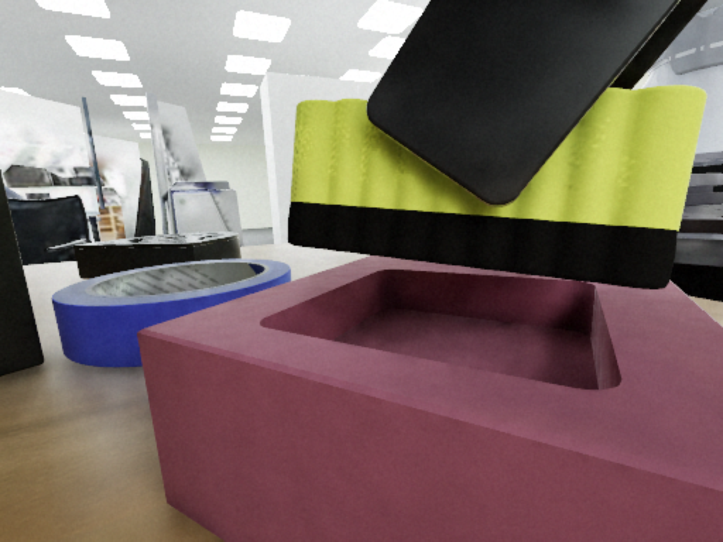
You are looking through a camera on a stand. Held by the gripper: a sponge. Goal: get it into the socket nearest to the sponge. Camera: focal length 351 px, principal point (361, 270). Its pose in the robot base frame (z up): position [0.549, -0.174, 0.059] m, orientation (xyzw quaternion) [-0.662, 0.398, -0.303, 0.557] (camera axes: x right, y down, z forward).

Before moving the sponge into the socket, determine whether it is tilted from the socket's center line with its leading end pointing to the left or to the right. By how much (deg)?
Left, 7 deg

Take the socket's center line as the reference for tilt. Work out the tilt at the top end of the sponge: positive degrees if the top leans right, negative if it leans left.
+7°

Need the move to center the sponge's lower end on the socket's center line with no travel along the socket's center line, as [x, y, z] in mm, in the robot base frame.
[1.5, 3.5, 0.0]

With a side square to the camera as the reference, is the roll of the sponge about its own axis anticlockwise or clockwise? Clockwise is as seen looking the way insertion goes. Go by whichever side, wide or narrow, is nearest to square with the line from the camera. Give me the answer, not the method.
Clockwise

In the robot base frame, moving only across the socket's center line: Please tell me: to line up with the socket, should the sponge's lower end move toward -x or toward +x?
+x

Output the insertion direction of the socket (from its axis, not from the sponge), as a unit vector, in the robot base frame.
[0.00, 0.00, -1.00]

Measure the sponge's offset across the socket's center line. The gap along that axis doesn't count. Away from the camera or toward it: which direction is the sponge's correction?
Away from the camera.

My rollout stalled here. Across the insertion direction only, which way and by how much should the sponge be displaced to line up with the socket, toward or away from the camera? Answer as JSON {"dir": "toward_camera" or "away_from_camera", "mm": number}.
{"dir": "away_from_camera", "mm": 2}

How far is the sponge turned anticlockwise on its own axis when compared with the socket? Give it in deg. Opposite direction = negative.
9

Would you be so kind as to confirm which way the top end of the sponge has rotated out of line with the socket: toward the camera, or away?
Away

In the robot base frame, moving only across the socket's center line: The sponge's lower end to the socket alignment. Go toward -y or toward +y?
+y
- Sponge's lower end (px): (459, 254)
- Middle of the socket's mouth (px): (444, 300)
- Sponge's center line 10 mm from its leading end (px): (466, 203)
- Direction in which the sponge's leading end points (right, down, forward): [-0.09, 0.99, 0.13]
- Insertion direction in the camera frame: [0.04, 0.98, 0.20]
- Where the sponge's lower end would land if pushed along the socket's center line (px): (458, 304)
